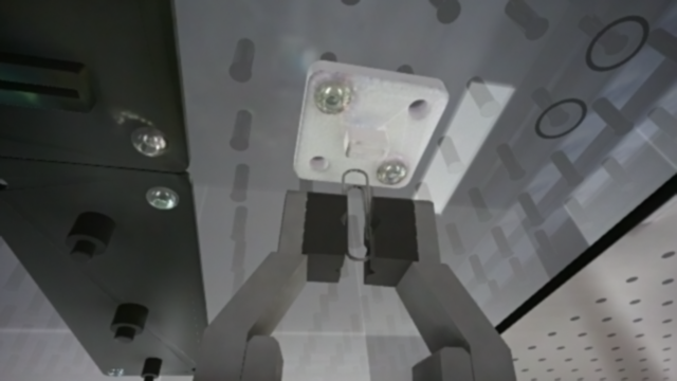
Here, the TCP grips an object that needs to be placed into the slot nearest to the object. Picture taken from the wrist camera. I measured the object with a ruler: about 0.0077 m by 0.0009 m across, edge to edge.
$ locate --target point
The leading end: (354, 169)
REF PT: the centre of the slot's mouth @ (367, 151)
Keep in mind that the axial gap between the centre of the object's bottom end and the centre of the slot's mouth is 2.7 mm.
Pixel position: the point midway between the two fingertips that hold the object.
(356, 202)
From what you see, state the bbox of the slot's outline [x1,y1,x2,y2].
[350, 146, 384, 155]
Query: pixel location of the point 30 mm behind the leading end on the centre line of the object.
(357, 246)
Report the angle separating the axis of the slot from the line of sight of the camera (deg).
41°
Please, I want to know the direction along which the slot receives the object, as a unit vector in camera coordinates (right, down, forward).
[-0.07, -0.73, 0.69]
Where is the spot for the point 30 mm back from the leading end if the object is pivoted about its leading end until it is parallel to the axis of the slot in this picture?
(367, 255)
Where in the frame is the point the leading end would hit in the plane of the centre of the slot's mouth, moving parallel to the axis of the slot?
(354, 163)
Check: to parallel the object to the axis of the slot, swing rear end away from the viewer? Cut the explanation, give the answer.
yes
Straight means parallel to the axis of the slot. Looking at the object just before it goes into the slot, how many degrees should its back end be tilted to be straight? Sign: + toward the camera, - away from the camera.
-8°
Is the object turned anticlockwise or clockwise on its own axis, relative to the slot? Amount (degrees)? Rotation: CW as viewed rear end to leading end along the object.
anticlockwise, 12°
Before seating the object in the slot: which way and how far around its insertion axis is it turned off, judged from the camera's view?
counterclockwise 12°
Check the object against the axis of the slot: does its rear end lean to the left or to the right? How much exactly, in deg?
left, 4°
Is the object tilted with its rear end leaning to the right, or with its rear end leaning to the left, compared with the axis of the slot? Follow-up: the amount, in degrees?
left, 4°
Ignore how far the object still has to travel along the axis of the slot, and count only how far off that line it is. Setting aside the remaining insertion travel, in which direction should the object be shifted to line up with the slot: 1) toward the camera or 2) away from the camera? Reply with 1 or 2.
1
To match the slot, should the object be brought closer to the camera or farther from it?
Closer
